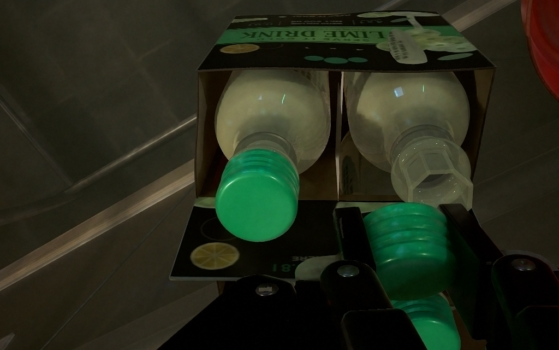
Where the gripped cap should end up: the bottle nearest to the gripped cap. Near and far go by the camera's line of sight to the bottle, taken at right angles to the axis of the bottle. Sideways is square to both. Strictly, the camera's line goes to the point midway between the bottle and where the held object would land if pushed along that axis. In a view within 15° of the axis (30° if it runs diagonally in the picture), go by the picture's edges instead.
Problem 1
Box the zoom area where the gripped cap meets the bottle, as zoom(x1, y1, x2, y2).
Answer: zoom(230, 70, 510, 350)
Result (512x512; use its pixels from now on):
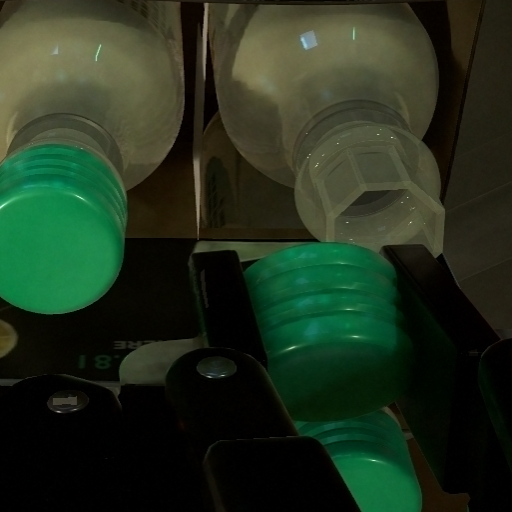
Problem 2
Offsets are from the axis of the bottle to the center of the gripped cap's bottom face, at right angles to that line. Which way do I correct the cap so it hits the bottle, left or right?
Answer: right
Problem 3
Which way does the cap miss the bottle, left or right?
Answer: left
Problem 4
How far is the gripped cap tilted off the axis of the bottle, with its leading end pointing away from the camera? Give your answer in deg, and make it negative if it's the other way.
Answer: -25
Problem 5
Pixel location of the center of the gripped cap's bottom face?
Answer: [313, 286]
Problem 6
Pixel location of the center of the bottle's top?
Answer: [384, 234]
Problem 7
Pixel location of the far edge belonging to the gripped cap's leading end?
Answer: [332, 326]
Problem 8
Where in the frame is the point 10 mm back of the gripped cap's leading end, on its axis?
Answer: [322, 342]
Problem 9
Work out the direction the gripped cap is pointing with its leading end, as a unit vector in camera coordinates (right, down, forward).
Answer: [0.00, -0.78, 0.62]
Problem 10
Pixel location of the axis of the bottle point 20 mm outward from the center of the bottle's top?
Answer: [410, 299]
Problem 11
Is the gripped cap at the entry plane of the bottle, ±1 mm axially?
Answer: no
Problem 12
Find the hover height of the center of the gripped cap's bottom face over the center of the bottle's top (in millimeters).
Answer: 11 mm
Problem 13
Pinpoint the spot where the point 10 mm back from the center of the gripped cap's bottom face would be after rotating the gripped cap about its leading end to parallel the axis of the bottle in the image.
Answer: [322, 322]
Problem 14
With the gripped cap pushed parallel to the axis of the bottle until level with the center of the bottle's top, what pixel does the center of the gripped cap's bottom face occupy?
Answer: [304, 250]
